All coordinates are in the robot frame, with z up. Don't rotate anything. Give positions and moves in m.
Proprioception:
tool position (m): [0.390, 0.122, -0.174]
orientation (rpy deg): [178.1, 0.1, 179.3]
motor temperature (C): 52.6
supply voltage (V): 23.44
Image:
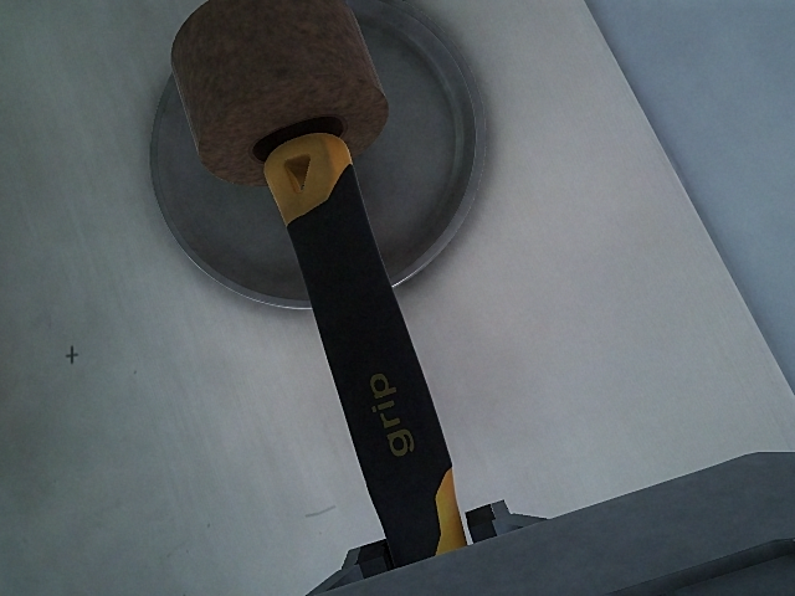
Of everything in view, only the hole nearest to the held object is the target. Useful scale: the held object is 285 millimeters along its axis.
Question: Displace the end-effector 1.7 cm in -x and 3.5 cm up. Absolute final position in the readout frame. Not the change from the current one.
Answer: [0.373, 0.122, -0.139]
